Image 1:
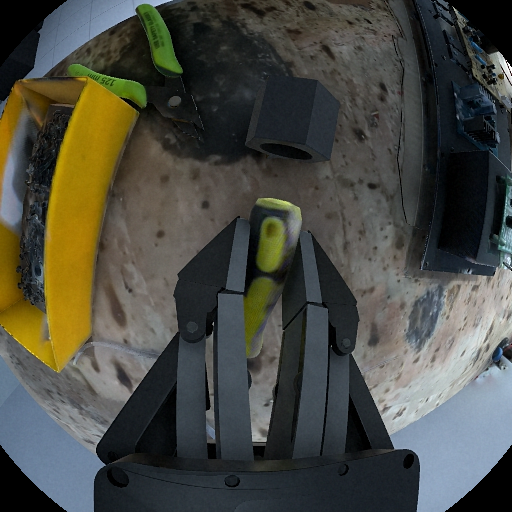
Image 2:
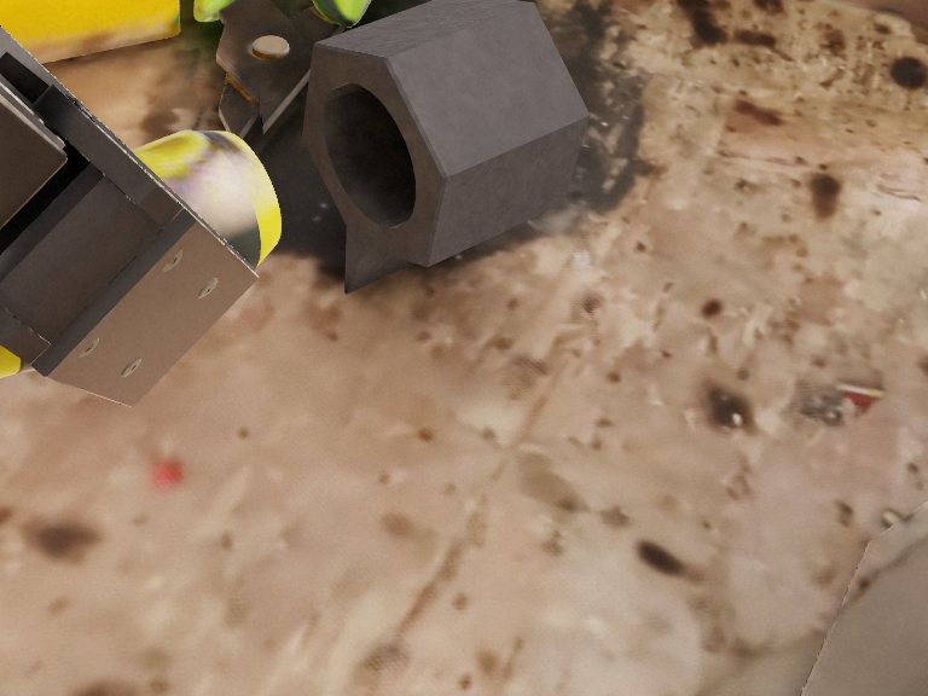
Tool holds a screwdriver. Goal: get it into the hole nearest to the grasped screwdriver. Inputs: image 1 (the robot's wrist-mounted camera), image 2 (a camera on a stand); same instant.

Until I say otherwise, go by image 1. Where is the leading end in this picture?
(279, 199)

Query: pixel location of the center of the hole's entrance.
(286, 151)

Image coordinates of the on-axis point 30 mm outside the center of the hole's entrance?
(272, 214)

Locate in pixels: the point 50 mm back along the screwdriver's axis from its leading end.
(257, 300)

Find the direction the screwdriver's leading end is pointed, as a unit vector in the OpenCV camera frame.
[0.20, -0.94, -0.29]

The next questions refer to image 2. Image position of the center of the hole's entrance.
(368, 156)

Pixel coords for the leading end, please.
(253, 186)

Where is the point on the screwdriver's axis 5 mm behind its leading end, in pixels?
(226, 198)

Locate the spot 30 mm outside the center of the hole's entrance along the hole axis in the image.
(210, 221)

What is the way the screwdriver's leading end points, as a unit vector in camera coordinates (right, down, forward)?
[0.77, -0.41, 0.49]

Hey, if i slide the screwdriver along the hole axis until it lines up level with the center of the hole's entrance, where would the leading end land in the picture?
(373, 138)

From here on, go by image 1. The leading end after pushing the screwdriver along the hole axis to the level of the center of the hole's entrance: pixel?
(290, 150)

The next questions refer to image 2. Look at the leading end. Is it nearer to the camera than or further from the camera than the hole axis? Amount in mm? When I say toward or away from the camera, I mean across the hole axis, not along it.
Nearer, 3.6 mm

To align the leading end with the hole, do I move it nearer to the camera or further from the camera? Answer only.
Further

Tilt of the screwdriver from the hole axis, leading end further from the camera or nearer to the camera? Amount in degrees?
Nearer, 1 deg

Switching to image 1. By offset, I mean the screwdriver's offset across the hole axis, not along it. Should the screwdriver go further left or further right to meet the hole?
left

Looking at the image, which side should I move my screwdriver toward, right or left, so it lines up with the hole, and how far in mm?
Left, 1.8 mm
